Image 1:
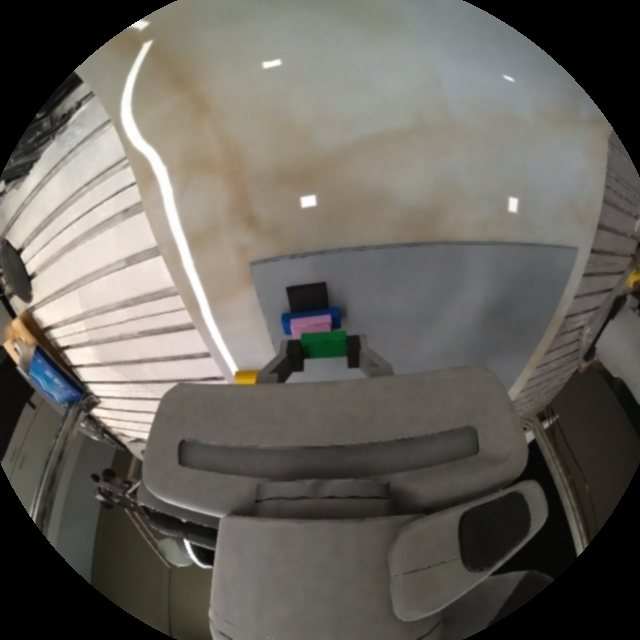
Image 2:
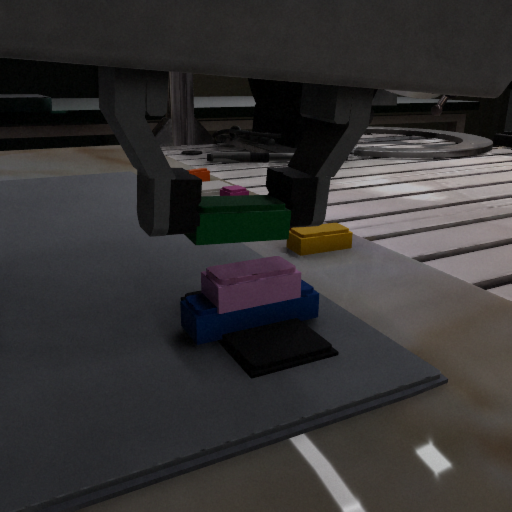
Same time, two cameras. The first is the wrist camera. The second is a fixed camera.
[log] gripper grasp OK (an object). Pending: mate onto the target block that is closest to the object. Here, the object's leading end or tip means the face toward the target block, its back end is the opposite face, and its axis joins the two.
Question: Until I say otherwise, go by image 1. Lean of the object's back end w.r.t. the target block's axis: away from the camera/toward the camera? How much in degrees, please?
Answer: 1° toward
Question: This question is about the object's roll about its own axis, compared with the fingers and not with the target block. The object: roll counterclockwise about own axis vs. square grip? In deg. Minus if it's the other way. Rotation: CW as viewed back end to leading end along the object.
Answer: -2
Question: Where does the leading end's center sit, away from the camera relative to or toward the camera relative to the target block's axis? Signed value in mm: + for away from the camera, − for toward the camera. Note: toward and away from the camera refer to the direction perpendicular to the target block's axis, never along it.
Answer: -5.4
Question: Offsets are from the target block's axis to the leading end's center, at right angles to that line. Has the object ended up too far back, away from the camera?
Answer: No
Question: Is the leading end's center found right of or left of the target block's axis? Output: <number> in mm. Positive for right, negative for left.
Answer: +8.5
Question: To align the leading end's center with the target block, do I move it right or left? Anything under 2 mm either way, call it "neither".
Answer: left
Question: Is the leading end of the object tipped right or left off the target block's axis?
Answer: right
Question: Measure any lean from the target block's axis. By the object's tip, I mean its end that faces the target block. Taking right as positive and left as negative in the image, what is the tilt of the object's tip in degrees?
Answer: 4°
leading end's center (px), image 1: [324, 340]
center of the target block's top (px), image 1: [312, 333]
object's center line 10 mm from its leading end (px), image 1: [324, 349]
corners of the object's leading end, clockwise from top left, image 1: [300, 333], [346, 330], [346, 346], [303, 349]
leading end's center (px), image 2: [234, 234]
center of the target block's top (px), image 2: [251, 266]
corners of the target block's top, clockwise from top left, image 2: [204, 266], [278, 254], [298, 266], [220, 280]
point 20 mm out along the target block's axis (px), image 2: [251, 211]
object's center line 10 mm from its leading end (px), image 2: [236, 205]
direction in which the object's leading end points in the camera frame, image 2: [-0.08, 0.94, 0.32]
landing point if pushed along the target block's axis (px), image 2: [234, 275]
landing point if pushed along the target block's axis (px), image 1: [322, 327]
